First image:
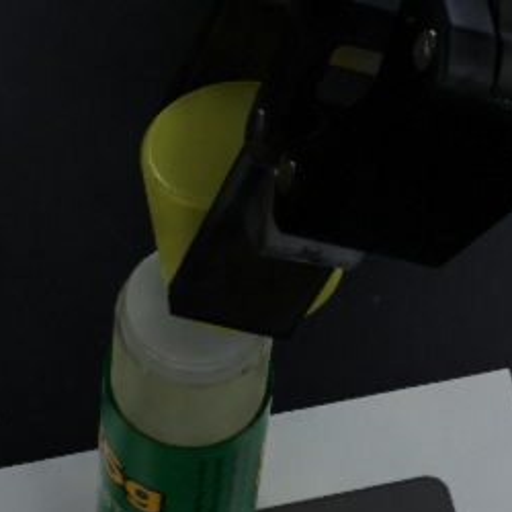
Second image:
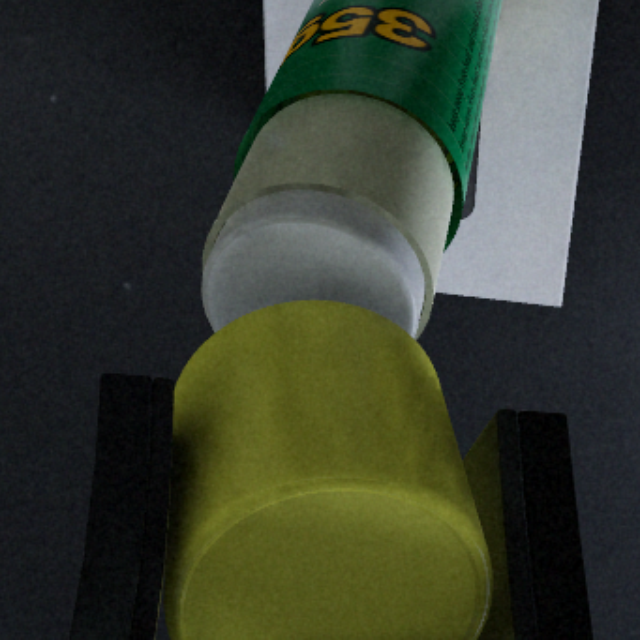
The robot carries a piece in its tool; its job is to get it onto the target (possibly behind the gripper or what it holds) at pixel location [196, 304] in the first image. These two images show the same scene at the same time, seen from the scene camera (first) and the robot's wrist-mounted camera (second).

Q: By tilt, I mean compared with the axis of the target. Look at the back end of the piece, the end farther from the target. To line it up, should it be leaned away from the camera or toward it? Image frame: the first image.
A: Toward it

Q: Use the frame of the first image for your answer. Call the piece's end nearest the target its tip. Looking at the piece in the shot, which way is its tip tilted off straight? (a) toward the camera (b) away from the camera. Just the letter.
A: a

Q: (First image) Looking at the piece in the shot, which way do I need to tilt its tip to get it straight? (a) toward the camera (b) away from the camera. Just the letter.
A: b

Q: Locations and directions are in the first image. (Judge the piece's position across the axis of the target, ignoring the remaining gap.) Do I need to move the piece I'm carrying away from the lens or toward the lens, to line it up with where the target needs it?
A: I need to move it toward the lens.

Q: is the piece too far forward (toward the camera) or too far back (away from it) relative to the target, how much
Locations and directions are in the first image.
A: too far back, 4.5 mm

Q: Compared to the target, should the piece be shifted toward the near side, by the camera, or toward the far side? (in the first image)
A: Toward the near side, 4.5 mm.

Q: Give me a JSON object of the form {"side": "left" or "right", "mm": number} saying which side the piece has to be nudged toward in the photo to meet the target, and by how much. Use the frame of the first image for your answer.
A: {"side": "left", "mm": 8.9}

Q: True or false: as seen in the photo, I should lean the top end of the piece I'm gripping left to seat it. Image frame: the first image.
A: False
